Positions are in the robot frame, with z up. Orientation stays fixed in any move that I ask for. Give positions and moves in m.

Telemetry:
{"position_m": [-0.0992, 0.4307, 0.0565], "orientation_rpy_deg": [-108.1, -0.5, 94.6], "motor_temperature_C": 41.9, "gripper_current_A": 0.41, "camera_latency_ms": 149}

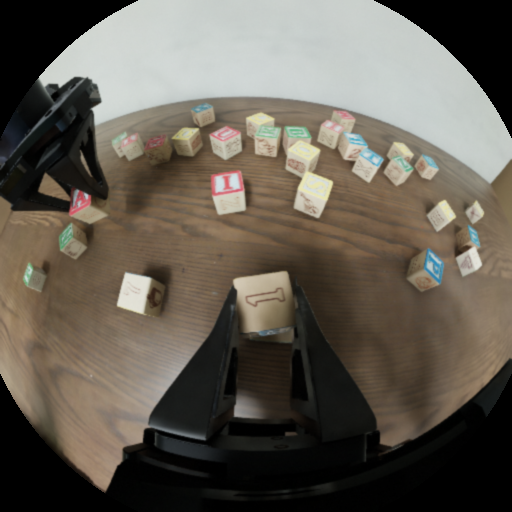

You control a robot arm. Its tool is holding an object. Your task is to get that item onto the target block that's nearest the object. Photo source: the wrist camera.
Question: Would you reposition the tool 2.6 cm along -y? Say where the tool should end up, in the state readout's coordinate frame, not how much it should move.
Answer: [-0.0992, 0.4047, 0.0565]
